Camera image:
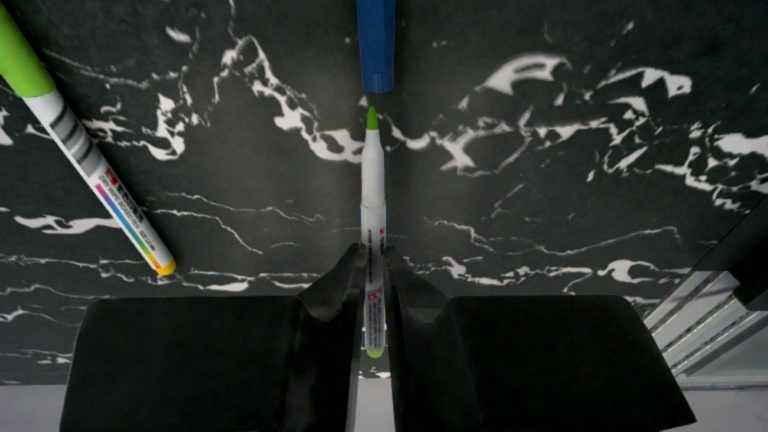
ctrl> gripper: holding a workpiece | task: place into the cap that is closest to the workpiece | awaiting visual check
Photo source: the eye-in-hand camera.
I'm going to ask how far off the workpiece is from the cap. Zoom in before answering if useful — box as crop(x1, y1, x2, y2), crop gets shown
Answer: crop(290, 50, 440, 200)
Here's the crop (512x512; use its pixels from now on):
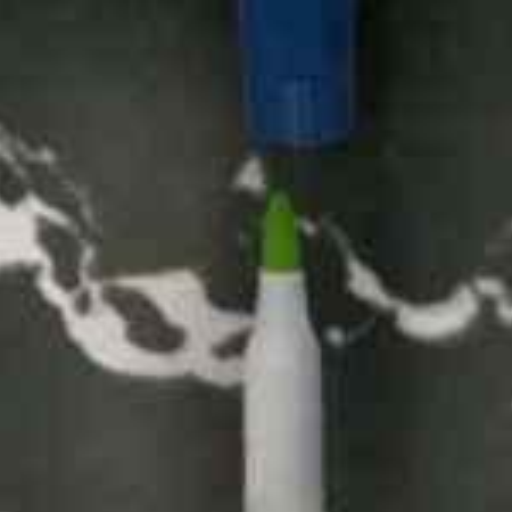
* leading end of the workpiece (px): x=280, y=190
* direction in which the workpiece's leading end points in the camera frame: [0.01, -0.82, -0.58]
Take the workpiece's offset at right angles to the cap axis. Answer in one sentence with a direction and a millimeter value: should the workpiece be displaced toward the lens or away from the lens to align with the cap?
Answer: It should be displaced 13.5 mm away from the lens.
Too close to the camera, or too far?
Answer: Too close.
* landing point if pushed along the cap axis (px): x=280, y=182
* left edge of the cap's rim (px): x=254, y=126
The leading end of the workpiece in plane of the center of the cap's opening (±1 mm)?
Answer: yes
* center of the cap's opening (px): x=299, y=125
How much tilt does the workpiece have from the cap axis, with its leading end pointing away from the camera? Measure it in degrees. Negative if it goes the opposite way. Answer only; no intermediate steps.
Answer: +7.7
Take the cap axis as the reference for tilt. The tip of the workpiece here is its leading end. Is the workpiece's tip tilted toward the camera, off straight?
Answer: No.
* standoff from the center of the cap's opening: 0.8 mm
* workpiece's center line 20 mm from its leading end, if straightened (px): x=286, y=369
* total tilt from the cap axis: 7.8°
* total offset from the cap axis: 13.7 mm
